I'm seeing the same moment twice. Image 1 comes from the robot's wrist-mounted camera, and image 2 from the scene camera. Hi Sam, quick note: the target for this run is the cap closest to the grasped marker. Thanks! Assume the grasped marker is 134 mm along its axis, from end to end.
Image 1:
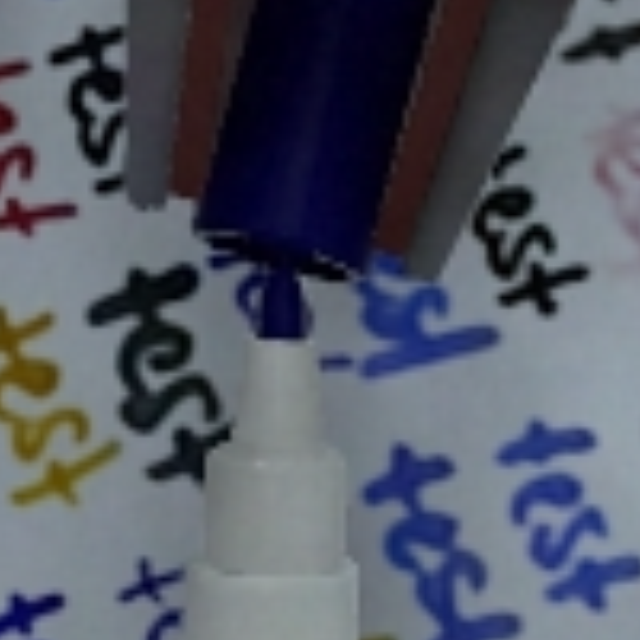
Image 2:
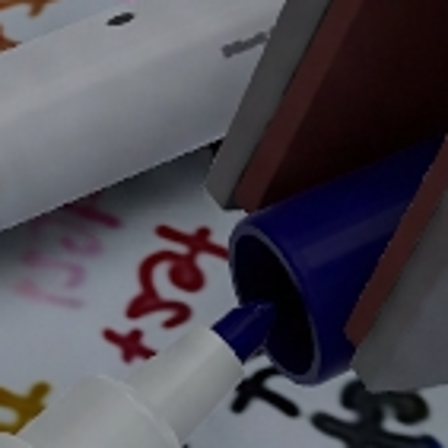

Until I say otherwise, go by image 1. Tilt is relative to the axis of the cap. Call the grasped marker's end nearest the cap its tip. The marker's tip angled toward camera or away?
toward

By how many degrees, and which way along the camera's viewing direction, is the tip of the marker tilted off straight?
11° toward the camera

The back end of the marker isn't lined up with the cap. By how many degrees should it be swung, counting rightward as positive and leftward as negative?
-13°

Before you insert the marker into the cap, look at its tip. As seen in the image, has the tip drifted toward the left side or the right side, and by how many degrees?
The left side, 13 degrees

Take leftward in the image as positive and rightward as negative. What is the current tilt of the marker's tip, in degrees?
13°

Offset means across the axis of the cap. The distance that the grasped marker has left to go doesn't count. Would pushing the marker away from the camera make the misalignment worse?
No

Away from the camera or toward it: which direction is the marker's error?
Toward the camera.
